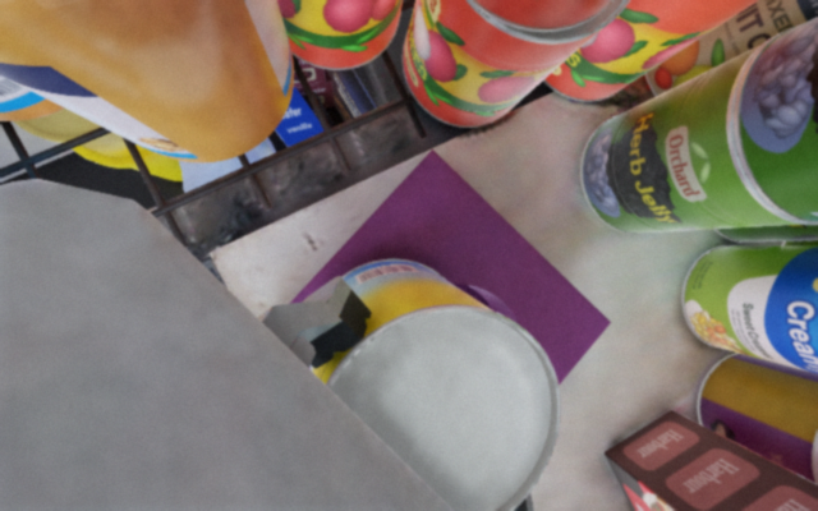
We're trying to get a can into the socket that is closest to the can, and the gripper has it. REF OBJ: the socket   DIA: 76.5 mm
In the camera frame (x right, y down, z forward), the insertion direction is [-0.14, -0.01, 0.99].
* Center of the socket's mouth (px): (455, 359)
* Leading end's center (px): (390, 337)
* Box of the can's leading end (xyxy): [307, 258, 465, 412]
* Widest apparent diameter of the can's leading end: 163 px
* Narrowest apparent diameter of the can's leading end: 149 px
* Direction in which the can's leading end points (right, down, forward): [-0.24, -0.16, 0.96]
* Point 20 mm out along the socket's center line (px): (466, 370)
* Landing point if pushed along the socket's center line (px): (388, 332)
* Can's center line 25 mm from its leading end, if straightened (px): (396, 350)
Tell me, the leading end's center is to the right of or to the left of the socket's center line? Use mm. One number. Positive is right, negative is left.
-34.5
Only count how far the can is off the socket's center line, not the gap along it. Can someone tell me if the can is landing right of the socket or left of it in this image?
It's landing left of it.
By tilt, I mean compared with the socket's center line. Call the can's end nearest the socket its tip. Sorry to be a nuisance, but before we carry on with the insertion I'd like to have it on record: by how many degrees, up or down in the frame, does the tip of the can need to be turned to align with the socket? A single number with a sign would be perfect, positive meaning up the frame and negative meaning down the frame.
-9°
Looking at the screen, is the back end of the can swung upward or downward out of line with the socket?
downward
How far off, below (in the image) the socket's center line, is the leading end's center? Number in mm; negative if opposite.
-14.5
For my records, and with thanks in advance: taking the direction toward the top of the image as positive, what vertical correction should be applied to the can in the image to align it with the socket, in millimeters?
-14.5 mm
